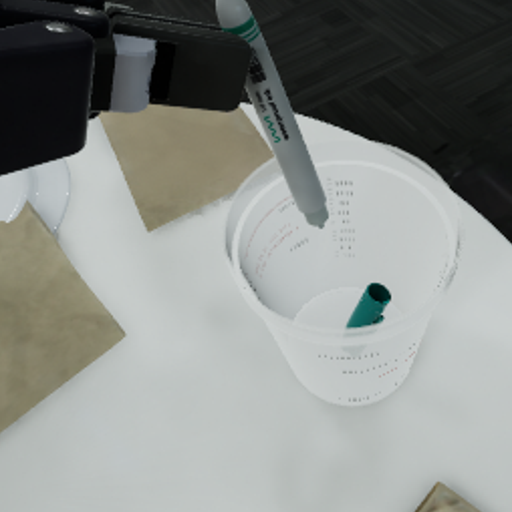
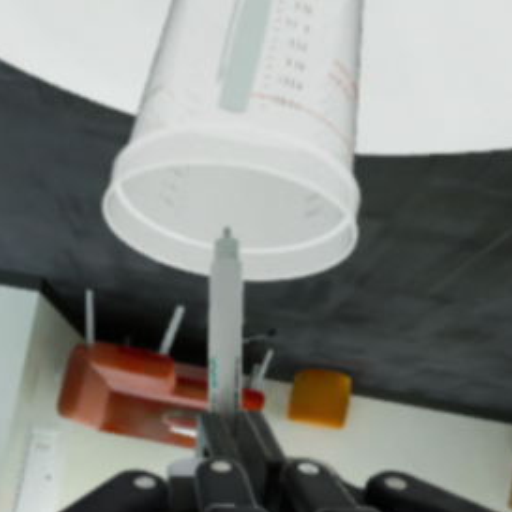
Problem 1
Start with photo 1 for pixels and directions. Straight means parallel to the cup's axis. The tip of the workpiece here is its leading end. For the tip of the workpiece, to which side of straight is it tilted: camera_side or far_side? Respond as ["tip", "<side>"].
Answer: ["tip", "camera_side"]

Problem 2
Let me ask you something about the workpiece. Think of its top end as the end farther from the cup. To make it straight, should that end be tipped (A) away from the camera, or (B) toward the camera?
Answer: B

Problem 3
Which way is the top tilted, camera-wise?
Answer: Away from the camera.

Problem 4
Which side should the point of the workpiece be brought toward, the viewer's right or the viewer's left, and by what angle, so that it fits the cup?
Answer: The viewer's left, 10°

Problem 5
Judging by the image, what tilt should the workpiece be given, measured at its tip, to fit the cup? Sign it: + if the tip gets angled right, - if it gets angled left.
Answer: -10°

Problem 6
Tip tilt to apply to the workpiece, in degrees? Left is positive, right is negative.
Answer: +10°

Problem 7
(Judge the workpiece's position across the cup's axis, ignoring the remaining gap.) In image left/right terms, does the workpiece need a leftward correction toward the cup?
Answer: No

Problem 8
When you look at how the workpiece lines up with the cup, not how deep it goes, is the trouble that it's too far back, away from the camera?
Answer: No

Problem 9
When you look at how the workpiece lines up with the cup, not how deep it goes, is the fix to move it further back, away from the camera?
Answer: Yes

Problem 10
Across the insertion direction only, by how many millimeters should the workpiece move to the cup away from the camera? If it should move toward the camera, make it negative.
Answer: +3.0 mm
